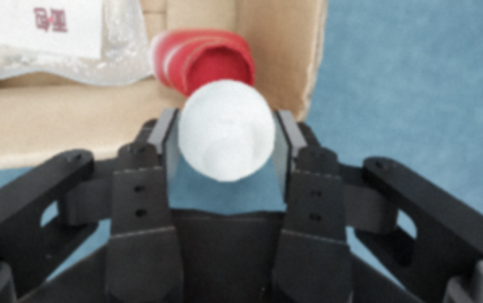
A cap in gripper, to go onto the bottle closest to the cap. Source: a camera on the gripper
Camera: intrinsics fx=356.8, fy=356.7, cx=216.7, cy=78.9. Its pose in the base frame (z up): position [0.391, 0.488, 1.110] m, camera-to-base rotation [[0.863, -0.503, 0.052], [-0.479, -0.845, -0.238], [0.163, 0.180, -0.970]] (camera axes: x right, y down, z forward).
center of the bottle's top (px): (219,79)
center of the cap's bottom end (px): (226,123)
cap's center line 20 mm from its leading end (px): (226,141)
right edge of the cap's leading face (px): (271,124)
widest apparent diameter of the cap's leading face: 90 px
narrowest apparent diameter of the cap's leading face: 84 px
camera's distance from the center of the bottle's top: 17.6 cm
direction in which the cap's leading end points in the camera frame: [0.02, -0.25, 0.97]

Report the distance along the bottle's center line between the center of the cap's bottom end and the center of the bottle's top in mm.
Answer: Unclear when looking along the axis: about 2 to 21 mm. A side view would help.
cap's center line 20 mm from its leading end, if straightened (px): (235,138)
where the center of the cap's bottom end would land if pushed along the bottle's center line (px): (220,113)

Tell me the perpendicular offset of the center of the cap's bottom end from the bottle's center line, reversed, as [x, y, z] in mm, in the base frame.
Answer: [8.5, 15.8, 0.0]

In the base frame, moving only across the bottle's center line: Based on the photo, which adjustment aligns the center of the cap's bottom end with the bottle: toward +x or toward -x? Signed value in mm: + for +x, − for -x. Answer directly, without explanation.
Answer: 8.5

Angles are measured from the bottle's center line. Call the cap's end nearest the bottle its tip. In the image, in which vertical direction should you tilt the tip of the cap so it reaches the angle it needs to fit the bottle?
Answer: Down

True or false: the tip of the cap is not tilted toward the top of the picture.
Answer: False

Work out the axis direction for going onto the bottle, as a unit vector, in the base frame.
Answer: [0.00, 0.00, -1.00]

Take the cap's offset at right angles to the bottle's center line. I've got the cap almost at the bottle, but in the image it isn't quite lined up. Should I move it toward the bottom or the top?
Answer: top

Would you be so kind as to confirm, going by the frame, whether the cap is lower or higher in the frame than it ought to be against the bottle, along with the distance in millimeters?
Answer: Lower, 17.9 mm

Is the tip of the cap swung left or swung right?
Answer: It's swung right.

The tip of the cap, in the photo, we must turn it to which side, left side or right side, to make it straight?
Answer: left
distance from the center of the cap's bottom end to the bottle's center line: 17.9 mm
